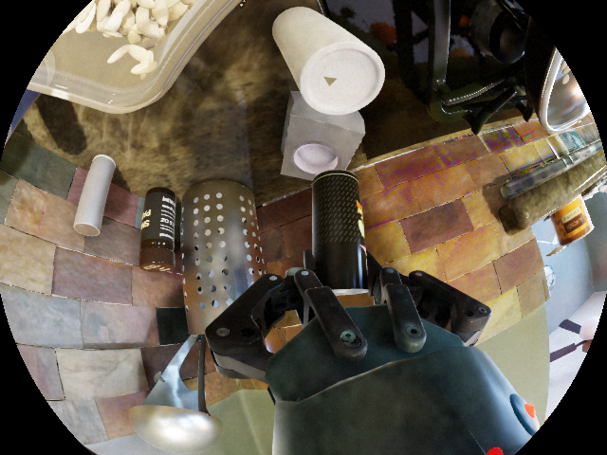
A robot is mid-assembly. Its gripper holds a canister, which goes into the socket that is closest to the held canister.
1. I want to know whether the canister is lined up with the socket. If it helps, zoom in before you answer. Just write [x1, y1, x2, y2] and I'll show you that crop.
[210, 100, 420, 310]
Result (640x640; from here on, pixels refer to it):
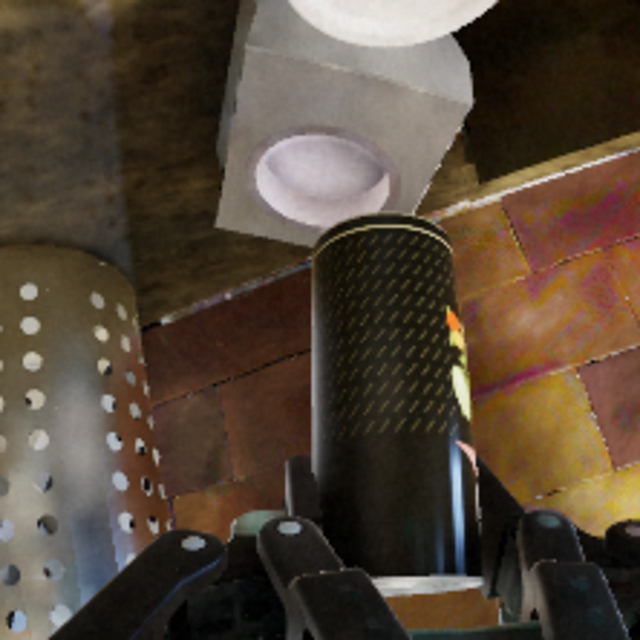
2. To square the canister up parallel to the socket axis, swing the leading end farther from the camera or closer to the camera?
farther
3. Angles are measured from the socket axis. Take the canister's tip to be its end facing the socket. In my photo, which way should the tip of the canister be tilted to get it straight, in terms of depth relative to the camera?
Away from the camera
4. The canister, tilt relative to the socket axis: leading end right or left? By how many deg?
7 deg left
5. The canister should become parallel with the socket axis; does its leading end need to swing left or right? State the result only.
right
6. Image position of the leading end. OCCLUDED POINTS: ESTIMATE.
(382, 252)
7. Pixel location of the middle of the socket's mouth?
(322, 183)
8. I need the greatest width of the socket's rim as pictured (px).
134
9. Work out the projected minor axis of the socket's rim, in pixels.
91
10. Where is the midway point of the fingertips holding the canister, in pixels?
(382, 488)
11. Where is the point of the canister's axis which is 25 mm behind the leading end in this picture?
(388, 331)
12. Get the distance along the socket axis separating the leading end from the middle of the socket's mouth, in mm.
23.4
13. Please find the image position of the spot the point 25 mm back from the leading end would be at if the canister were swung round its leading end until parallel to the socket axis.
(377, 328)
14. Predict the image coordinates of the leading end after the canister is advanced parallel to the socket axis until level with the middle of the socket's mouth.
(385, 192)
